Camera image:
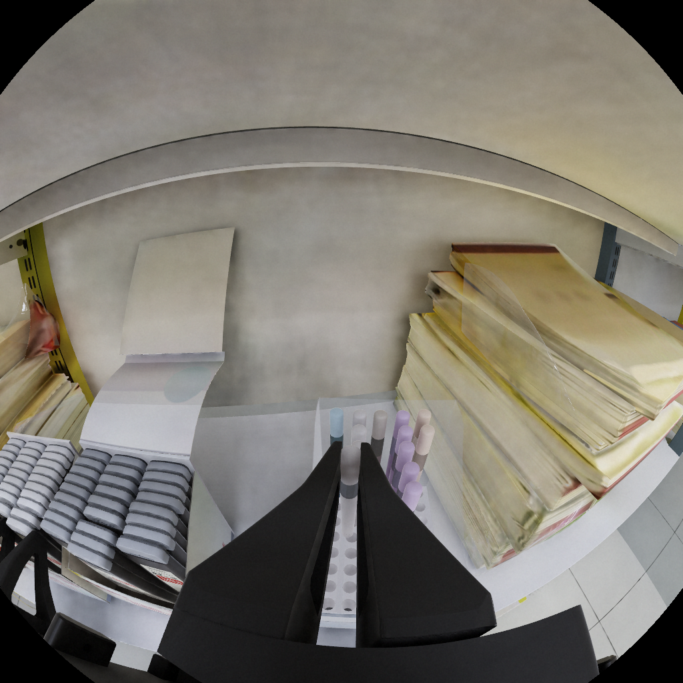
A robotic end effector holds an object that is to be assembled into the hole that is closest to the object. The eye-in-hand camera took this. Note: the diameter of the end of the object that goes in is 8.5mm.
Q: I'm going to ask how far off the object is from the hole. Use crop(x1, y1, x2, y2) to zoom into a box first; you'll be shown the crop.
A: crop(290, 480, 390, 580)
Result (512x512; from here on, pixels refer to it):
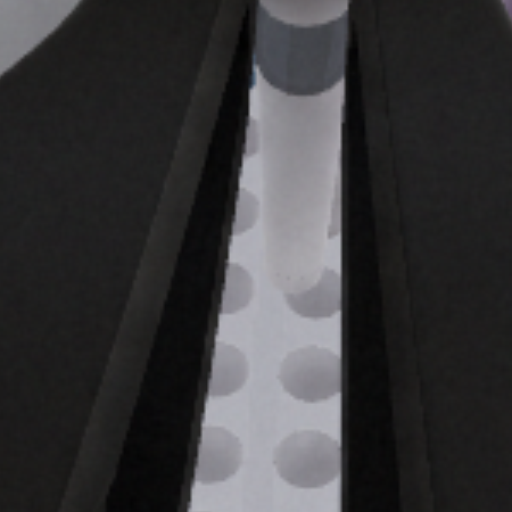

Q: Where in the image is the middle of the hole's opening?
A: (315, 290)

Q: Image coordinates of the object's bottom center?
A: (293, 268)

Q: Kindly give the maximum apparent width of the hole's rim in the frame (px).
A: 66 px

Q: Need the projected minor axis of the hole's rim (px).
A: 56 px

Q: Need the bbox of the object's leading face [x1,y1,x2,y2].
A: [264, 242, 322, 295]

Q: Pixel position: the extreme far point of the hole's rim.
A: (317, 262)

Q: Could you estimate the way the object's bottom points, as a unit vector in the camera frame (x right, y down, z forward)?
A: [0.01, 0.76, 0.65]

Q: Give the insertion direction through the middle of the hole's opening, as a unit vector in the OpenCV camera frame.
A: [-0.01, 0.88, 0.47]

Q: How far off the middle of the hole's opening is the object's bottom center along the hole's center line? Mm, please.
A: 2.0 mm

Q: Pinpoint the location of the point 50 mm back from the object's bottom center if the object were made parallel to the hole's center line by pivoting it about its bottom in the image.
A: (302, 105)

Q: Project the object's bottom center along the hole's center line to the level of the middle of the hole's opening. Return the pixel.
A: (293, 274)

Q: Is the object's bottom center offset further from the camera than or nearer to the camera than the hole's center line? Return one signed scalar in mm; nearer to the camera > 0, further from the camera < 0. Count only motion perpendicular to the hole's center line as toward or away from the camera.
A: -2.7

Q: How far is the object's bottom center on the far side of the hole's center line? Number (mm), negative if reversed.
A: +2.7

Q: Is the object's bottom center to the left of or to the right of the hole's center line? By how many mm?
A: left, 3.5 mm

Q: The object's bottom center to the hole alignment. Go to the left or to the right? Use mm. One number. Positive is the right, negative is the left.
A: +3.5

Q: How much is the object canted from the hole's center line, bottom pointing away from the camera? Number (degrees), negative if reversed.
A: +13

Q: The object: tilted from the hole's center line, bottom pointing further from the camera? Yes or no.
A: yes
